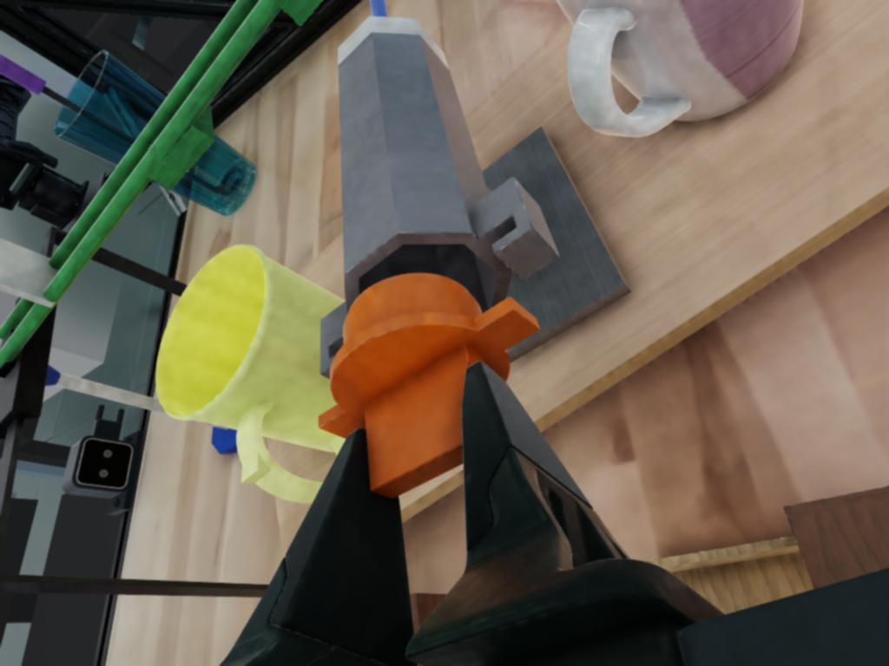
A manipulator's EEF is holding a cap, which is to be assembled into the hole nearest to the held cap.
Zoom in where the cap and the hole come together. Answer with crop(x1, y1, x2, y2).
crop(310, 180, 690, 560)
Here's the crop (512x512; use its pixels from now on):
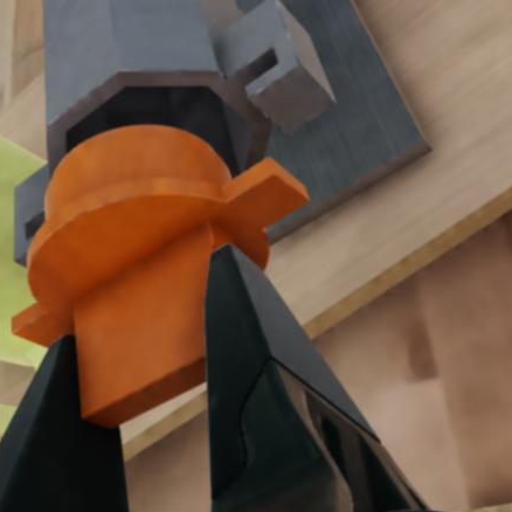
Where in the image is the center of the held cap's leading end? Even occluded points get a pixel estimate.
[137, 185]
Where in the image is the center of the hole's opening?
[159, 158]
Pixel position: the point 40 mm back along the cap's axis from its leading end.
[163, 357]
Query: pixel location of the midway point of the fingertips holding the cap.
[159, 310]
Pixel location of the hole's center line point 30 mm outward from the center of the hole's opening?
[177, 266]
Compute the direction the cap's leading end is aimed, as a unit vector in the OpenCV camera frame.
[-0.15, -0.77, 0.62]
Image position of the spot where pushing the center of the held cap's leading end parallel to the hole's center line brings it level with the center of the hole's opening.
[133, 152]
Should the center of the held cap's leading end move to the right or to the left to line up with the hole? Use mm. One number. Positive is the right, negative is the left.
5.4
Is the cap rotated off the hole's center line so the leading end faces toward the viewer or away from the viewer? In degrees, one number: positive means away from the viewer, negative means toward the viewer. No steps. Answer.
-2.9
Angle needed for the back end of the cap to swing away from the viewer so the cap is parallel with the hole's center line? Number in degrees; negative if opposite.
-2.9
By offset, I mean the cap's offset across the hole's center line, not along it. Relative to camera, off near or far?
Near
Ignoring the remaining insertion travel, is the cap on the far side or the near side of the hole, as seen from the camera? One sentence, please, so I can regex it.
It is on the near side.
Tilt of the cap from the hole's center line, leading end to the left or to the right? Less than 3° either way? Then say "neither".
neither
